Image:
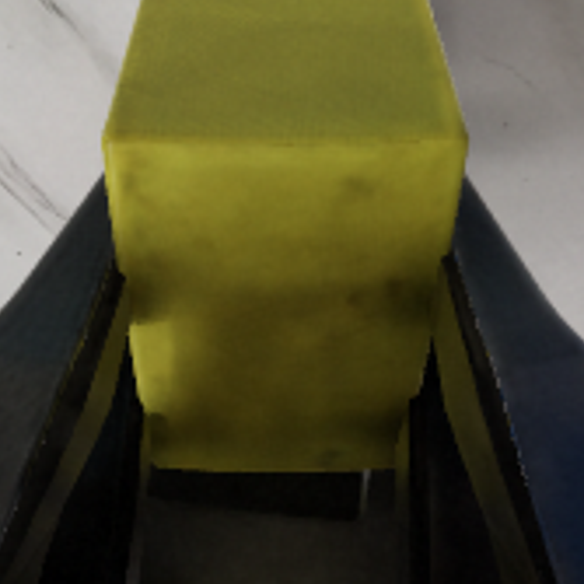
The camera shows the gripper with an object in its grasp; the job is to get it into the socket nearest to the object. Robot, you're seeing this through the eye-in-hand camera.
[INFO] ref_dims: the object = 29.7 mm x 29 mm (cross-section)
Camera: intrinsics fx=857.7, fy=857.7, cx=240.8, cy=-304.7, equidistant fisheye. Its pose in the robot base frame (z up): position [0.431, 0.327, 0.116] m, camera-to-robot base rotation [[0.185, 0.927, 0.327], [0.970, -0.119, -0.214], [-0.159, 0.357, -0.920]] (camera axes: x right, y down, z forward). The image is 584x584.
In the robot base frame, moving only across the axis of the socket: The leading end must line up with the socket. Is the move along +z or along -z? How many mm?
0.6 mm +z
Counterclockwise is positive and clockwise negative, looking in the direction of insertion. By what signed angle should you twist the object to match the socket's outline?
-7°
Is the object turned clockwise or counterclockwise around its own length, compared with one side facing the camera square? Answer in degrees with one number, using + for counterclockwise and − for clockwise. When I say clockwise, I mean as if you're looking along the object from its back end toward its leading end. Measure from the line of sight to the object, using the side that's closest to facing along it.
+1
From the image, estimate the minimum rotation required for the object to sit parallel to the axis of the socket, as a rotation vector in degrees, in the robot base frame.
[2, 10, -1]
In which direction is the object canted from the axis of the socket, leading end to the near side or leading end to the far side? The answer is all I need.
Near side
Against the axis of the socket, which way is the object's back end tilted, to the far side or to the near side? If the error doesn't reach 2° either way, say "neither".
Far side
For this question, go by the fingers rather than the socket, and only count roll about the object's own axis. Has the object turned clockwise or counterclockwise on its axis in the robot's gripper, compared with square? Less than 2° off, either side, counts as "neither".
neither
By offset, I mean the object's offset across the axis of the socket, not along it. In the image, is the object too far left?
No
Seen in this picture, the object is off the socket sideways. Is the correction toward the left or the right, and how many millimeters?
Toward the left, 2.9 mm
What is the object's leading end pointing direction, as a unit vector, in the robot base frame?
[0.97, -0.15, 0.17]
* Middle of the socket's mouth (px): (255, 411)
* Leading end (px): (277, 385)
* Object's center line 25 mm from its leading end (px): (280, 271)
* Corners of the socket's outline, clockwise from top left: (164, 306), (381, 328), (364, 521), (113, 489)
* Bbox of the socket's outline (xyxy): [113, 306, 381, 521]
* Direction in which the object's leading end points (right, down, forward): [0.01, 0.98, 0.19]
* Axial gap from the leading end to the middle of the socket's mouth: 9.8 mm
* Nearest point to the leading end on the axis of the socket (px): (254, 386)
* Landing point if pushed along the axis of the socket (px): (276, 409)
